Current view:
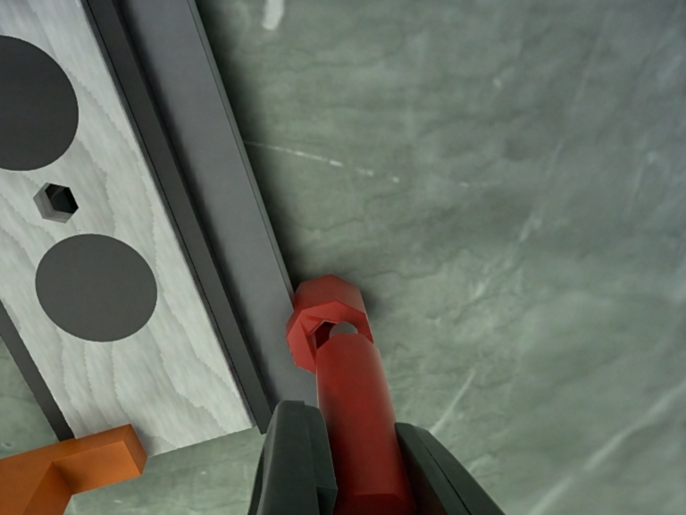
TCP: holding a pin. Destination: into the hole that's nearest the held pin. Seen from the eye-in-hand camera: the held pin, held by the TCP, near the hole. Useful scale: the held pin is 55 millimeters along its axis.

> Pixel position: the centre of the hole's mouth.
(330, 340)
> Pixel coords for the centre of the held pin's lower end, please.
(342, 328)
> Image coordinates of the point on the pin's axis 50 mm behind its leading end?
(367, 502)
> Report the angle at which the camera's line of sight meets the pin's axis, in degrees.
28°
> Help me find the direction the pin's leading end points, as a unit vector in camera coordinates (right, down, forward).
[-0.07, -0.36, 0.93]
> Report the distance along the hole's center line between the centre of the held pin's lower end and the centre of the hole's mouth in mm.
2 mm
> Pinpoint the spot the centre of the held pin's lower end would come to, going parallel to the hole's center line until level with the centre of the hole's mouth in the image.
(341, 324)
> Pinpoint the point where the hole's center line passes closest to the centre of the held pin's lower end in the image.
(331, 345)
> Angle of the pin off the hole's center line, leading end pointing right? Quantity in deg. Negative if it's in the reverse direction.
1
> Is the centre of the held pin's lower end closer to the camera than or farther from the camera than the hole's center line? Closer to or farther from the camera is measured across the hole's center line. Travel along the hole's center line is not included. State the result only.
Closer
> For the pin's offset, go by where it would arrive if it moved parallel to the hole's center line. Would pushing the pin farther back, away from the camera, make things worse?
No
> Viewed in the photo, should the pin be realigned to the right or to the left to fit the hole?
Left
